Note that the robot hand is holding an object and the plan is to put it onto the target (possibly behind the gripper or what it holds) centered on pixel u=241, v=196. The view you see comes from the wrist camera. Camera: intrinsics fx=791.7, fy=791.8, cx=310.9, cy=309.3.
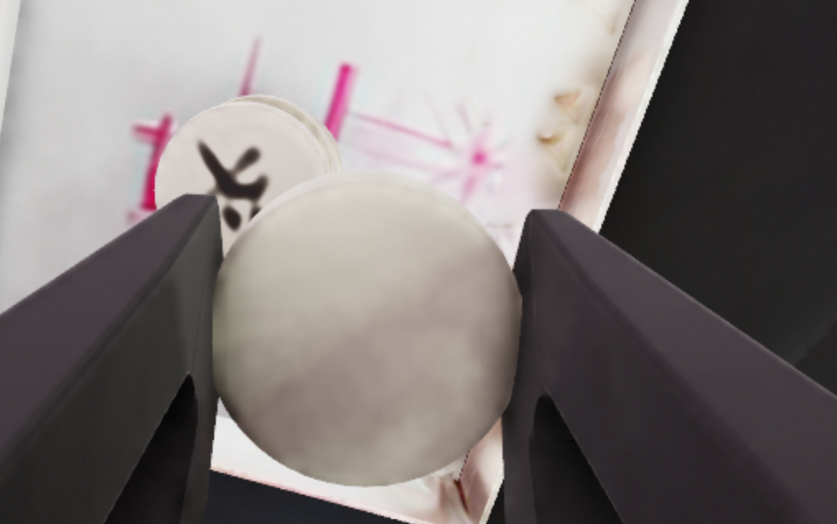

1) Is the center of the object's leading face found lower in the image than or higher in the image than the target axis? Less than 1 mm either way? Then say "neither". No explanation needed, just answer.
Lower
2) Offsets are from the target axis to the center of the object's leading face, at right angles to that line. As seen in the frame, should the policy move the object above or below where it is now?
Above
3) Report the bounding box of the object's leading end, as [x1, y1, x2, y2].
[223, 168, 504, 438]
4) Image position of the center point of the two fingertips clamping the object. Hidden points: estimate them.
(366, 263)
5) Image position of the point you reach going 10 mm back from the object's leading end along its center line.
(363, 343)
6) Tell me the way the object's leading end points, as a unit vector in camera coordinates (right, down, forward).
[0.06, -0.27, 0.96]
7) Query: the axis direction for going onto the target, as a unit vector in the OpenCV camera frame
[0.05, -0.28, 0.96]
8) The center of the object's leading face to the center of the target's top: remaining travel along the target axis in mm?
Hard to tell from nearly end-on: roughly 40 to 53 mm. A look from the side would settle it.
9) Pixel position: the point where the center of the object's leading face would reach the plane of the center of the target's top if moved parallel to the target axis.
(358, 223)
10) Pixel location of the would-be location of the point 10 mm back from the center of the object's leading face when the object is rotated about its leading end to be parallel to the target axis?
(364, 345)
